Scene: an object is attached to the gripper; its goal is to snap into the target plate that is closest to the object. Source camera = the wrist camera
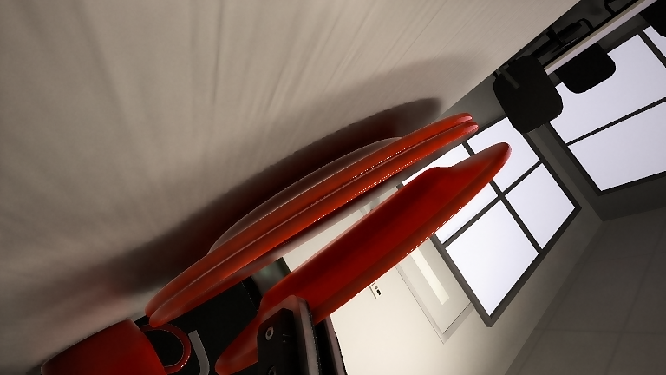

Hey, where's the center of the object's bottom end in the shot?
[347, 229]

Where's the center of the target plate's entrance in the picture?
[326, 225]

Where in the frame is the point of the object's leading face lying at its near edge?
[351, 228]

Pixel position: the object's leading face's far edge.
[345, 229]

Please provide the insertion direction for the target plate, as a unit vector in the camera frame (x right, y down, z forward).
[-0.52, -0.84, 0.13]

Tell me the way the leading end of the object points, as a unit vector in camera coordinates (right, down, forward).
[-0.60, -0.79, 0.13]

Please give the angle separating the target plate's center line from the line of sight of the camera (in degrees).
88

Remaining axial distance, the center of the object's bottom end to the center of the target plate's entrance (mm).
11.6 mm

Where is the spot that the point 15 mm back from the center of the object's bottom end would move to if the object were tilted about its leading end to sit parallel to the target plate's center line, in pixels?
[357, 245]

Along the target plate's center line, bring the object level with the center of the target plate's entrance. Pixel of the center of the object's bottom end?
[340, 217]

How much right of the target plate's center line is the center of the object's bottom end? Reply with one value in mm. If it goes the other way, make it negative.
13.3

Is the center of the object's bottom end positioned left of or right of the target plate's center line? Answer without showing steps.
Right

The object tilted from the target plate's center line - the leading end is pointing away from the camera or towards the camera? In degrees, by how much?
0 degrees

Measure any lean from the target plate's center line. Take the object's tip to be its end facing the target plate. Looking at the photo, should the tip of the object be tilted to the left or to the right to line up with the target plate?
To the right.

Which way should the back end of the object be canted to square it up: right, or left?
It should be canted left.
